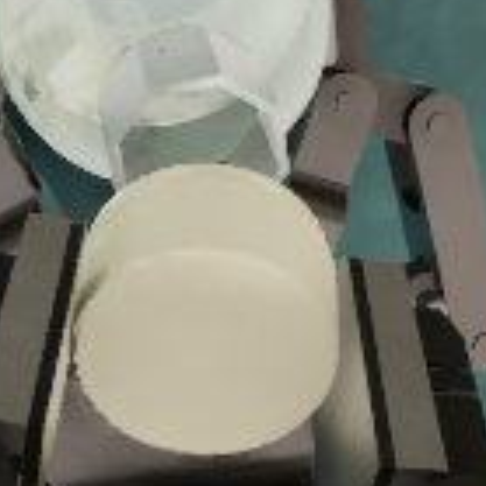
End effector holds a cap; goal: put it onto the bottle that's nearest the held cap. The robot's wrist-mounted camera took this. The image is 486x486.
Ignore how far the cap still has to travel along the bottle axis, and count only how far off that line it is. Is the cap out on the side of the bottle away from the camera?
Yes
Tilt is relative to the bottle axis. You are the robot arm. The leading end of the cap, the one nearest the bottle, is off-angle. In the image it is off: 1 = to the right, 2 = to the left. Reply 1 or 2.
1
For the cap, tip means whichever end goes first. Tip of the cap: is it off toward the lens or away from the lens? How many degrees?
Away from the lens, 3°
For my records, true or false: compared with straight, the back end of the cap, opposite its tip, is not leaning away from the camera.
True
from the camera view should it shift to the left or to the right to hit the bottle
to the right
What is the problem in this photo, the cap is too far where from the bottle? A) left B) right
A
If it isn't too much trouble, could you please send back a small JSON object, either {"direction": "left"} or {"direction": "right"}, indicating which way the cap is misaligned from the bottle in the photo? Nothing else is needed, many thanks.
{"direction": "left"}
